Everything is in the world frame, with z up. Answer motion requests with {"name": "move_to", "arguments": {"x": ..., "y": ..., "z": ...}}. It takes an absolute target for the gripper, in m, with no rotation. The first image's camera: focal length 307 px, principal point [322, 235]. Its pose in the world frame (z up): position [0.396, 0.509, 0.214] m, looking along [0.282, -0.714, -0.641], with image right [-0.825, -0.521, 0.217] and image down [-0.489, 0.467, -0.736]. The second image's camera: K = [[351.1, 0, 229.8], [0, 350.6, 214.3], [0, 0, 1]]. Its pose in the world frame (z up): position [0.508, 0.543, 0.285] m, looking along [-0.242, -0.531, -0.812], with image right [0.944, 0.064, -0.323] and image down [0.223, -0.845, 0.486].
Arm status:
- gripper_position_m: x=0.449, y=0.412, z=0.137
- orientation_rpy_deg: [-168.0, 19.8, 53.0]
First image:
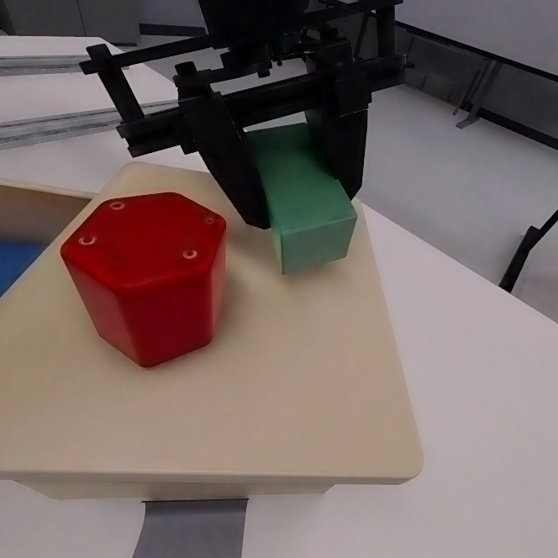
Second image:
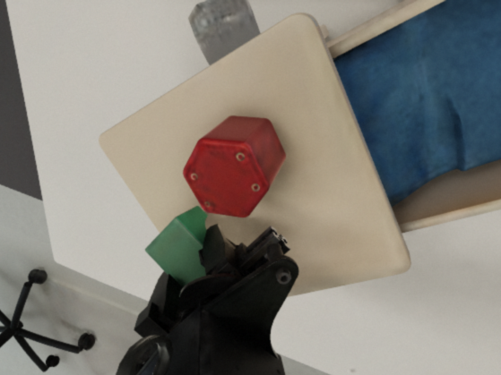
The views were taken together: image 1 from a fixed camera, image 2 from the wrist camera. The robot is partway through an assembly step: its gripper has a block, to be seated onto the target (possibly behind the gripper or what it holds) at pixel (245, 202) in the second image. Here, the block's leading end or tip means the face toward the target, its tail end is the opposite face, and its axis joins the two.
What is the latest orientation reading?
[-168.0, 19.8, 53.0]
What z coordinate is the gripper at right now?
0.137 m
